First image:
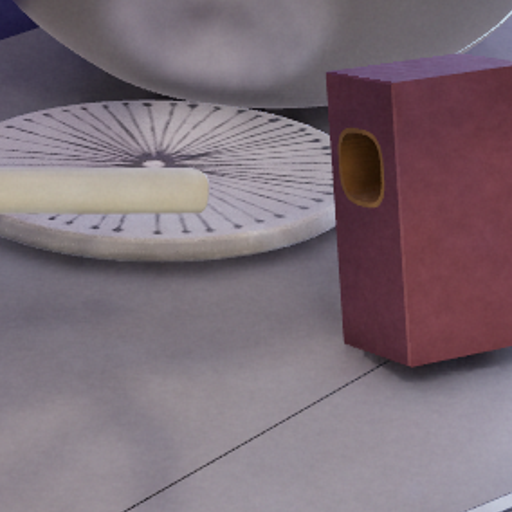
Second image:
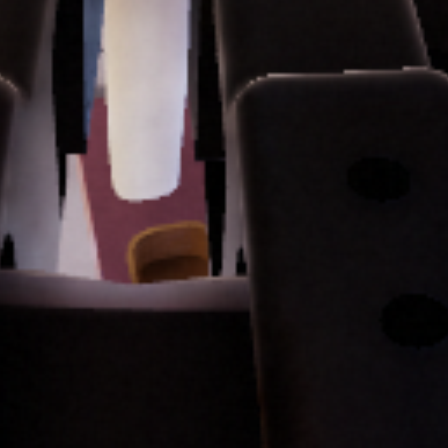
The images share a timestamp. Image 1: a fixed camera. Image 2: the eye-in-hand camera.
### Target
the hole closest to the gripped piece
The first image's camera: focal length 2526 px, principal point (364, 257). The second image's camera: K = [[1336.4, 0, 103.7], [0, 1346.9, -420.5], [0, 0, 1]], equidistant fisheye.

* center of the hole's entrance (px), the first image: (360, 167)
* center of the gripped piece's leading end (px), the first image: (199, 190)
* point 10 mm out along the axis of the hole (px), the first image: (320, 174)
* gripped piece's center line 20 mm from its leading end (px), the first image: (110, 193)
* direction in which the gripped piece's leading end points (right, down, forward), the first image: [0.86, -0.04, 0.52]
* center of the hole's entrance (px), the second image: (176, 260)
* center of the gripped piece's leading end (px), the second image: (144, 177)
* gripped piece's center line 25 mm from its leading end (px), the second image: (144, 119)
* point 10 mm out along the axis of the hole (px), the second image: (177, 239)
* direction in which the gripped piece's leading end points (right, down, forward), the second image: [0.03, 0.73, 0.69]
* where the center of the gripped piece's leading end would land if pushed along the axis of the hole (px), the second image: (147, 274)
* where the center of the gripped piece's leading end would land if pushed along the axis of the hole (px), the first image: (375, 162)
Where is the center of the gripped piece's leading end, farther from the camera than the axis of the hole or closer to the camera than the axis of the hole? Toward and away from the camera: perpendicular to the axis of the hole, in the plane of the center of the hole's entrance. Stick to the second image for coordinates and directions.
closer
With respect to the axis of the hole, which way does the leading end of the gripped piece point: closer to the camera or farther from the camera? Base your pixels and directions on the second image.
farther
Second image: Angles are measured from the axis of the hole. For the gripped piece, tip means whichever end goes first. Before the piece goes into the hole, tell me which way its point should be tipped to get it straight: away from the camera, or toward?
Toward
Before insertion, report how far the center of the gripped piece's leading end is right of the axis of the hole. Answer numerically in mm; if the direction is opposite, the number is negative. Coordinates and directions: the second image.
-6
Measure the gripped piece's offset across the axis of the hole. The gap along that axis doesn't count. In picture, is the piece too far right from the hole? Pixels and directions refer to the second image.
No
